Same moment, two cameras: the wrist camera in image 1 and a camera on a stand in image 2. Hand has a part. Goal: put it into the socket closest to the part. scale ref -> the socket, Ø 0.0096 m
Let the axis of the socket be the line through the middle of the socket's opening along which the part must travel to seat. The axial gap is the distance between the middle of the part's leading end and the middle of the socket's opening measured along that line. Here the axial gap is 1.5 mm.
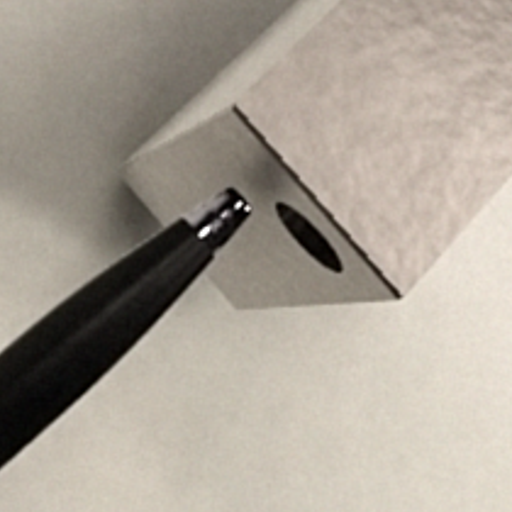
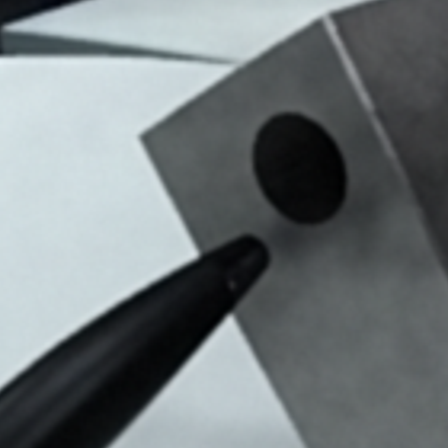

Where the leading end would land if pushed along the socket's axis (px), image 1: (251, 189)

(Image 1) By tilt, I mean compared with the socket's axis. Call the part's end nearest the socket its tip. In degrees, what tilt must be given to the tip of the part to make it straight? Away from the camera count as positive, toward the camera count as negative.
+5°
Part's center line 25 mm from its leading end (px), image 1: (50, 366)

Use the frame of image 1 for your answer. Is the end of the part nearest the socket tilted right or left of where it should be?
right
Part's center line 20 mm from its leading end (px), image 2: (86, 391)
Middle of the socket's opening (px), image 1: (308, 237)
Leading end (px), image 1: (242, 198)
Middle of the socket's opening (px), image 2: (298, 169)
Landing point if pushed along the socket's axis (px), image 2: (267, 244)
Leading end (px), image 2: (255, 251)
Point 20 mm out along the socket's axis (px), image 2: (113, 275)
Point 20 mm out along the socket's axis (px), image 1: (167, 385)

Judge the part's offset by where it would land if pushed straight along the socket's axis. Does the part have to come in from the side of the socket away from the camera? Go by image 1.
Yes
